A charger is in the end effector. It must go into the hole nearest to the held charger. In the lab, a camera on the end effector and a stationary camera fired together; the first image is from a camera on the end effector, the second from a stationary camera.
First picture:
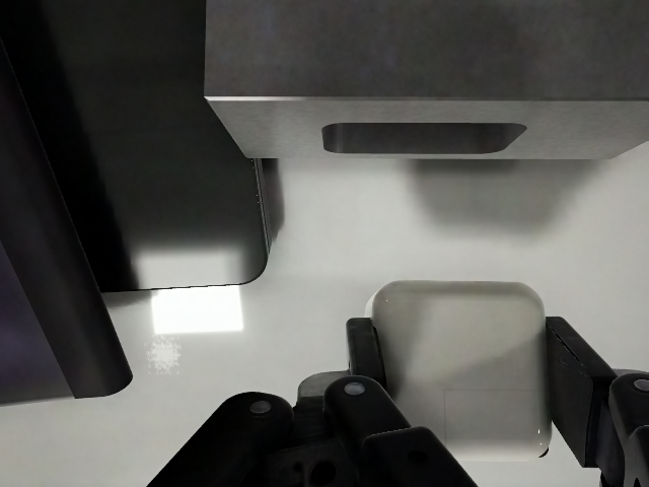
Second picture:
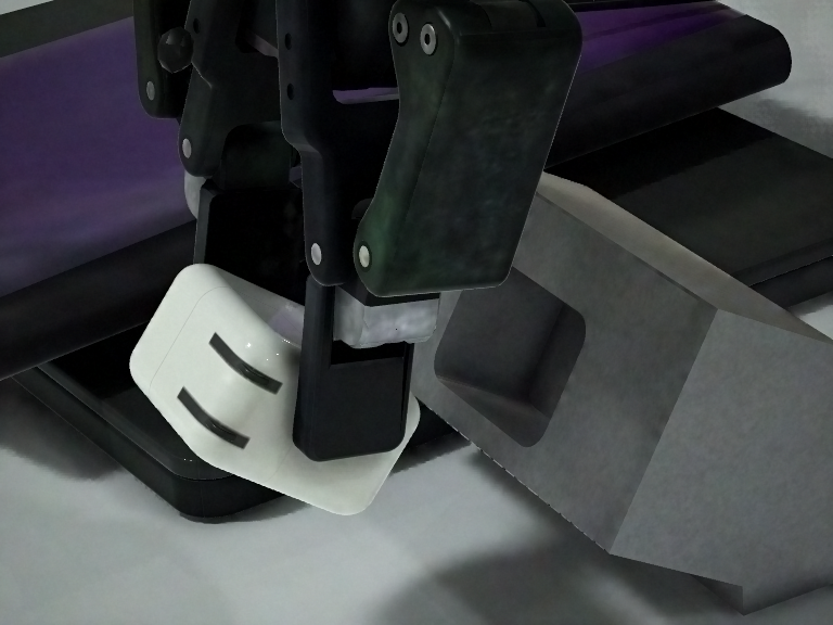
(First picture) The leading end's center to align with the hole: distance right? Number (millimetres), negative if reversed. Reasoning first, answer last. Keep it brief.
Leading end at x=449, y=285, hole at x=418, y=139
Gap along the axis ≈ 35.5 mm
Pushed straight in, it lands at x=448, y=158
Its miss has a component of 29.8 px right
Scale that way ≈ 3.84 px/mm
Offset = 29.8 / 3.84 = 7.8 mm
Answer: -7.8
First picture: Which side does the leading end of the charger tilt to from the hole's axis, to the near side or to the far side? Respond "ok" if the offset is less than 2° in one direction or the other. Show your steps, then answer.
Leading end at x=449, y=285
30 mm back along its center line: x=452, y=396
If it were straight, that would be at x=450, y=395
The difference has a component of 2.1 px to the near side
At about 0.6 px/mm, that's 2.1 / 0.6 = 3.5 mm
Its rear end leans asin(3.5 / 30) = 7° that way, so its leading end points to the far side
Answer: far side
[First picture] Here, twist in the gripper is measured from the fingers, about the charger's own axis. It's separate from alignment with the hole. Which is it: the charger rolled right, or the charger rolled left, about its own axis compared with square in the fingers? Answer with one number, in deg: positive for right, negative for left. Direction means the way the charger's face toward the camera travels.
3
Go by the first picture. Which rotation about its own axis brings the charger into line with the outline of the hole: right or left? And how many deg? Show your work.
Across its leading end, its midline runs from x=379, y=284 to x=518, y=286
Matched to the hole, that would run from x=379, y=284 to x=520, y=285
So it's rolled about 4° right
Answer: left, 4°
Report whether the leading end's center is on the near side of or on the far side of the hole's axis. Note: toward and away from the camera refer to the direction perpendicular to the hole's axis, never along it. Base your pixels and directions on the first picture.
far side
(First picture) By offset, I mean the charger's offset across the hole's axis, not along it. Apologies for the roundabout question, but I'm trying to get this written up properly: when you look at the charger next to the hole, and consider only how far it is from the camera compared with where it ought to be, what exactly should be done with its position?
Move it closer to the camera
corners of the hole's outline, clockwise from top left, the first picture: x=320, y=122, x=534, y=122, x=498, y=154, x=324, y=153
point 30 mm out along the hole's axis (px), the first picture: x=418, y=261
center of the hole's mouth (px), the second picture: x=507, y=347
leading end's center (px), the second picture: x=358, y=424
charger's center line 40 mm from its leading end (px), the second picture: x=206, y=360
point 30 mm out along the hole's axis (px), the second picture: x=395, y=315
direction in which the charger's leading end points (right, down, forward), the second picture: [0.74, 0.34, 0.58]
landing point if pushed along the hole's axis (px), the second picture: x=493, y=459
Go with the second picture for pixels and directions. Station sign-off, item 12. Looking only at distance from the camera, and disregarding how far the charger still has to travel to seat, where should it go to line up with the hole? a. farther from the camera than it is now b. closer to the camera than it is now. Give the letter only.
a
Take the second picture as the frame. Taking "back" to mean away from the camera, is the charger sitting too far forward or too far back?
too far forward
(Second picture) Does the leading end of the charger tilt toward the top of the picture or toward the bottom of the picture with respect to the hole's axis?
down
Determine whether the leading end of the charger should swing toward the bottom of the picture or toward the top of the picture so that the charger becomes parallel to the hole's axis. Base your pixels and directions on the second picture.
up
